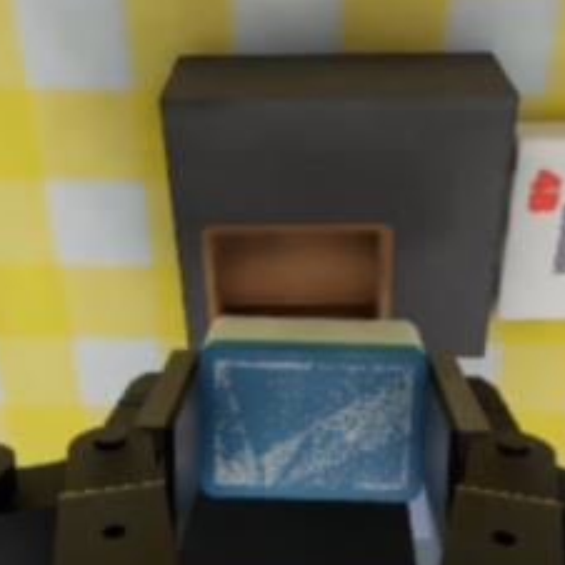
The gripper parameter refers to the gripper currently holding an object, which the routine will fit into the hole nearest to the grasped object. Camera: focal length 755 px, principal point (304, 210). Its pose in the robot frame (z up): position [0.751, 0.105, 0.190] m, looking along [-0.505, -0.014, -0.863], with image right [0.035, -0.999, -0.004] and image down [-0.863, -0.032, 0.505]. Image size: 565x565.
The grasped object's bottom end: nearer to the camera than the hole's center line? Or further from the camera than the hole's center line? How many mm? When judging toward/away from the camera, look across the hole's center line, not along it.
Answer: nearer, 1.8 mm

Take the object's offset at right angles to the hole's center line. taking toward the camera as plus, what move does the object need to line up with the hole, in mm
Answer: -1.8 mm

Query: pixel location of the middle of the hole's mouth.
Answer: (298, 282)

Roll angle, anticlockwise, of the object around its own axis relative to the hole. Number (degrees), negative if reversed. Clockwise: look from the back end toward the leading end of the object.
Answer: -2

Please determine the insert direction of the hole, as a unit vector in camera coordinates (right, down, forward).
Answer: [0.00, -0.50, 0.86]

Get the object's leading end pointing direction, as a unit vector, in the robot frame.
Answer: [-0.32, -0.02, -0.95]

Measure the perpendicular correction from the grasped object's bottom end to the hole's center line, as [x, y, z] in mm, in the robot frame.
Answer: [-1.9, 3.5, 0.0]

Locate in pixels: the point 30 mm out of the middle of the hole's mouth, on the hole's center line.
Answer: (296, 361)

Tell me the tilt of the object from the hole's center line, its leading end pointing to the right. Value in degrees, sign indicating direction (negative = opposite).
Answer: 1

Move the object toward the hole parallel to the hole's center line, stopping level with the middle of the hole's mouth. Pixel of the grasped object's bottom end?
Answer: (312, 277)

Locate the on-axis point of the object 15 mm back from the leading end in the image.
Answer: (312, 416)

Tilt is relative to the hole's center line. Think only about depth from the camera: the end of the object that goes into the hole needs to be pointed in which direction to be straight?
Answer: Toward the camera

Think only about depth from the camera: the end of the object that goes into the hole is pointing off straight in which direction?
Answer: Away from the camera

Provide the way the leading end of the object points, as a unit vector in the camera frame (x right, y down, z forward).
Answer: [0.02, -0.20, 0.98]

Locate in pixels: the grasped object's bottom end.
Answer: (312, 383)
